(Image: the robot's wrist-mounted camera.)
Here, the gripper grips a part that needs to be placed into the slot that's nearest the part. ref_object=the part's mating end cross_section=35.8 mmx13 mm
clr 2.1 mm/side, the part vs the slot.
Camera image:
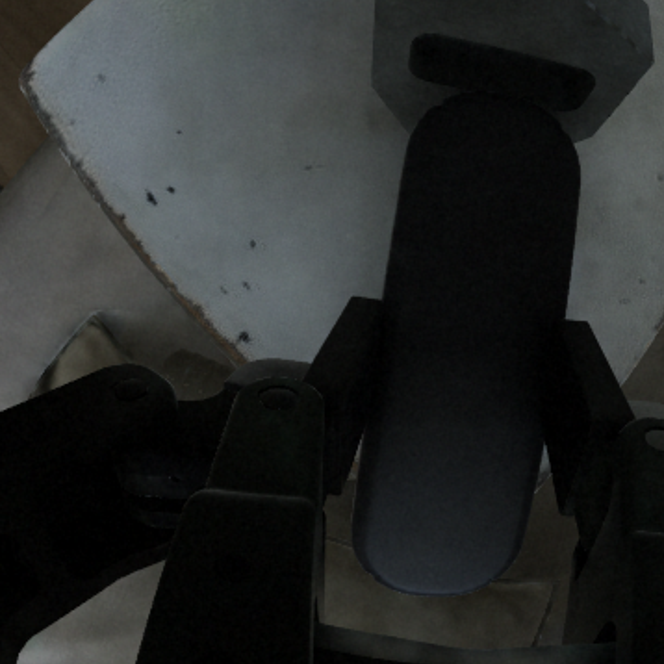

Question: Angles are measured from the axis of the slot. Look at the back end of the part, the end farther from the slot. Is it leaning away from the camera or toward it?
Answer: Away
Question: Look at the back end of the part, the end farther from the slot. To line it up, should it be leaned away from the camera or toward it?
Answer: Toward it
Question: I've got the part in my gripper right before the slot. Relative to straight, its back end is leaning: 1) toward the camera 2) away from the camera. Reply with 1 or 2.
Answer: 2
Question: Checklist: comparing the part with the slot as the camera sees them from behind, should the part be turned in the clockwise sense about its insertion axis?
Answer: No
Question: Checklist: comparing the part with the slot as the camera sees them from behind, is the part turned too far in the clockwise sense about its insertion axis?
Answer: Yes
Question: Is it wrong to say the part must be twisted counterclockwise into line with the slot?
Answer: No
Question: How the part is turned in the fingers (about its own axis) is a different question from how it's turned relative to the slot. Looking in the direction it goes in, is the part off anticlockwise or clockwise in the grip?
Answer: clockwise
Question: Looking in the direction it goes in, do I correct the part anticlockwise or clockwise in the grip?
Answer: anticlockwise
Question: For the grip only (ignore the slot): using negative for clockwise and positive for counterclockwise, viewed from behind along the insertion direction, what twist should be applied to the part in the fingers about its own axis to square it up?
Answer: 10.2°
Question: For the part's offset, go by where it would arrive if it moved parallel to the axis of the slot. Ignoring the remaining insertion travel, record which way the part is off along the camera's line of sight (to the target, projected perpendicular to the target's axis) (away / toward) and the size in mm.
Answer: Away, 6 mm
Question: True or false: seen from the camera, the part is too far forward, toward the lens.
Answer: False
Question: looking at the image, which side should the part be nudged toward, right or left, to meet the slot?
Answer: left
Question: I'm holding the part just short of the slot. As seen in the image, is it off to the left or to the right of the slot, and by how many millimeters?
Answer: To the right, 1 mm
